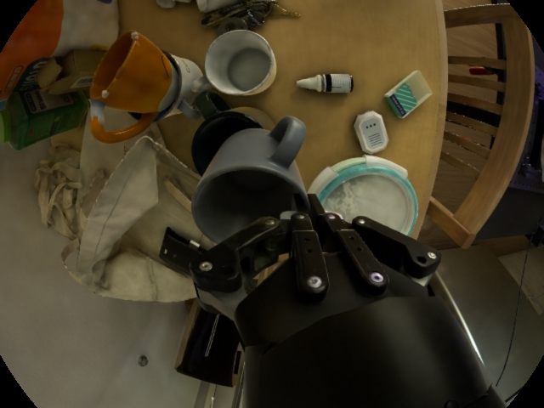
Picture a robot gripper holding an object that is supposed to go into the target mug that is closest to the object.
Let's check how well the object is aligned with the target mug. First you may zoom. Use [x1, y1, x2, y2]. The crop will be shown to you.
[170, 60, 390, 280]
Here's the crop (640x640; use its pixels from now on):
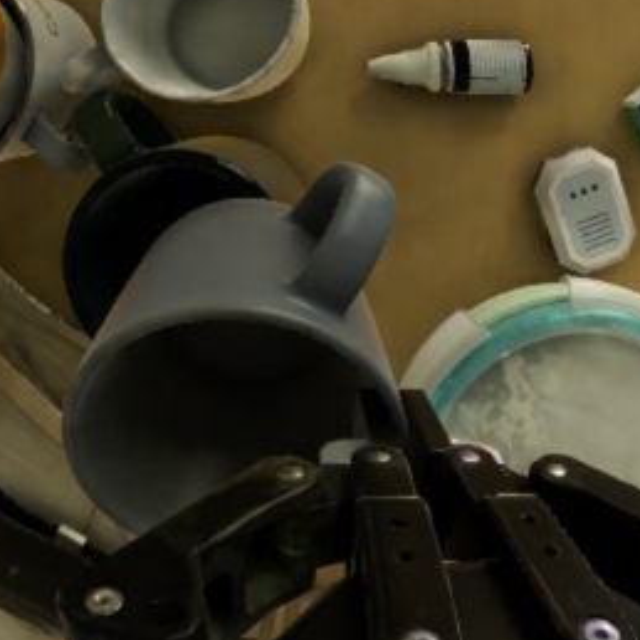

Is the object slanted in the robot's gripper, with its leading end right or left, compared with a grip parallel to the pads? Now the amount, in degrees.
Right, 1 deg

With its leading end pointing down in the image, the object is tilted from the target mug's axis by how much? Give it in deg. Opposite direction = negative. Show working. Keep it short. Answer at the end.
Leading end at [248, 295]
50 mm back along its center line: [240, 379]
If it were straight, that would be at [220, 346]
The difference has a component of 35.0 px down in the image
At about 3.21 px/mm, that's 35.0 / 3.21 = 10.9 mm
Its tail end leans asin(10.9 / 50) = 13° that way, so its leading end points up in the image
=> -13

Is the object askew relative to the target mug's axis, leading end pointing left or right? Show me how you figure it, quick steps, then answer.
Leading end at [248, 295]
50 mm back along its center line: [240, 379]
If it were straight, that would be at [220, 346]
The difference has a component of 16.8 px right
At about 3.41 px/mm, that's 16.8 / 3.41 = 4.9 mm
Its tail end leans asin(4.9 / 50) = 6° that way, so its leading end points left
=> Left

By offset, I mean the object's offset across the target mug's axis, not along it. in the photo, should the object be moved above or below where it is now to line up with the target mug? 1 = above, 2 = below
1

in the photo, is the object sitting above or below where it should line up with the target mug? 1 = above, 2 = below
2

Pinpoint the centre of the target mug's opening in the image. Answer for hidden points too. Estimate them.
[171, 272]

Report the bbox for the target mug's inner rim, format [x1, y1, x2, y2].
[72, 163, 281, 373]

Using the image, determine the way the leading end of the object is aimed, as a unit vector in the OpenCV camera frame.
[-0.01, -0.65, 0.76]

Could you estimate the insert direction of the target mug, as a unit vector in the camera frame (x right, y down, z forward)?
[0.09, -0.47, 0.88]

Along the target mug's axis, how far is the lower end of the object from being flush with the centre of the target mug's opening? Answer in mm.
Can't tell exactly at this size: about 2 to 27 mm. A closer look would settle it.

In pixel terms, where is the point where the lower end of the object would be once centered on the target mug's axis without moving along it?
[161, 282]

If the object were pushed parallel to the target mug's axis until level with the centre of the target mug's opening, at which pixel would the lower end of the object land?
[254, 284]
